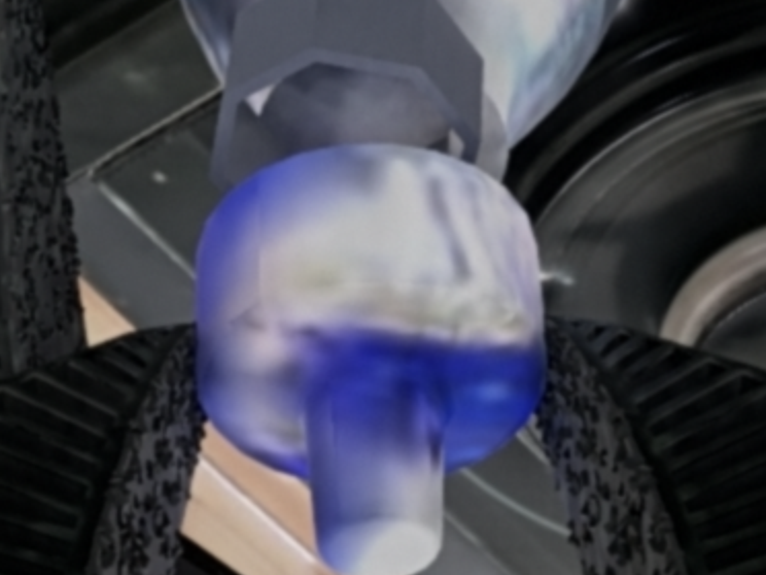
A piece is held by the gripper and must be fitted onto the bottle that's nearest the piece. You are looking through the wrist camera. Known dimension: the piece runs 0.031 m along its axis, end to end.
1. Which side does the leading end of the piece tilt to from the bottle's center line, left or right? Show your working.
Leading end at (366, 256)
30 mm back along its center line: (378, 540)
If it were straight, that would be at (344, 507)
The difference has a component of 38.2 px right
At about 12.61 px/mm, that's 38.2 / 12.61 = 3.0 mm
Its rear end leans asin(3.0 / 30) = 6° that way, so its leading end points left
=> left

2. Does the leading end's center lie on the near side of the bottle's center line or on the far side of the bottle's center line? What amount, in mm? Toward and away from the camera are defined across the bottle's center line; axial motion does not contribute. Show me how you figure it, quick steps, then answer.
Leading end at (366, 256), bottle at (343, 160)
Gap along the axis ≈ 6.4 mm
Pushed straight on, it lands at (370, 209)
Its miss has a component of 46.2 px to the far side
Scale that way ≈ 8.62 px/mm
Offset = 46.2 / 8.62 = 5.4 mm
=> far side, 5.4 mm

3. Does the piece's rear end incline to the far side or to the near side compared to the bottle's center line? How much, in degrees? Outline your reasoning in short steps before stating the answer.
Leading end at (366, 256)
30 mm back along its center line: (378, 540)
If it were straight, that would be at (344, 507)
The difference has a component of 33.5 px to the far side
At about 8.45 px/mm, that's 33.5 / 8.45 = 4.0 mm
Its rear end leans asin(4.0 / 30) = 8° that way, so its leading end points to the near side
=> far side, 8 deg

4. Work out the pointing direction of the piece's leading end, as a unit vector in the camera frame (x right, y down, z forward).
[-0.05, -0.78, 0.63]
